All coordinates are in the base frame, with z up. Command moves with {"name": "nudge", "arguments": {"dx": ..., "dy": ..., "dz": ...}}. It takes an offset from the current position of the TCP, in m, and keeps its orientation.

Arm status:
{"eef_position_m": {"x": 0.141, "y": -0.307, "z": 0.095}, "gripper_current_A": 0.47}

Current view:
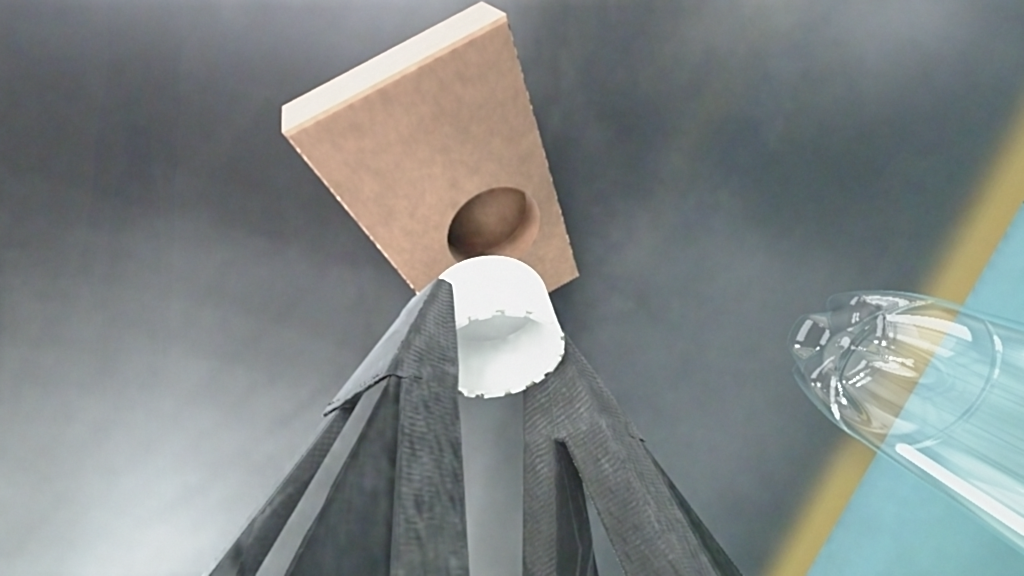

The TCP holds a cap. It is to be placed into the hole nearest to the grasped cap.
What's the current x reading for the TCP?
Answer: 0.141
